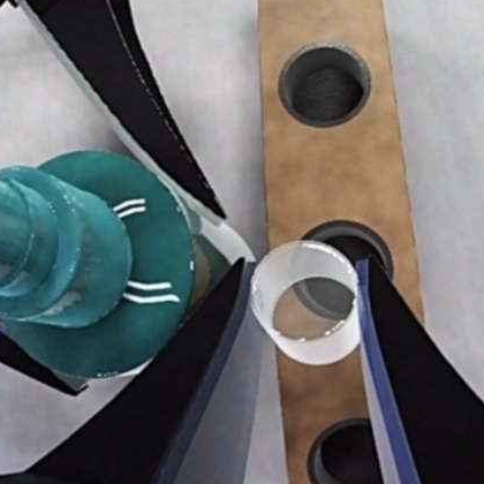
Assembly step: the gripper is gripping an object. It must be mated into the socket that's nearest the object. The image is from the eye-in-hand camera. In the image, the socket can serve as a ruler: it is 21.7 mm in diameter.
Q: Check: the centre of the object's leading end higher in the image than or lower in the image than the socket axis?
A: Lower
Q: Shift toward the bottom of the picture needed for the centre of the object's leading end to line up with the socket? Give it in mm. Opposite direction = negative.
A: -11.9
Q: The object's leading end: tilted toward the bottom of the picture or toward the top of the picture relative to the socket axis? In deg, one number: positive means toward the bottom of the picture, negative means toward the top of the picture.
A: 12
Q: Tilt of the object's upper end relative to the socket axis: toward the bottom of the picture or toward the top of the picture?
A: Up
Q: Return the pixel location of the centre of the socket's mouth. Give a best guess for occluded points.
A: (341, 270)
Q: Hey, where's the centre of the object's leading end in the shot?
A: (317, 318)
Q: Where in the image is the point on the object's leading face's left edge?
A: (269, 317)
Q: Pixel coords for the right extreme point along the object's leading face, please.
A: (366, 318)
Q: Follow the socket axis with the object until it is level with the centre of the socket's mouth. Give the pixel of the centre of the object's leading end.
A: (324, 317)
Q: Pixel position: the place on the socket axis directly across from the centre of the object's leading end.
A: (336, 265)
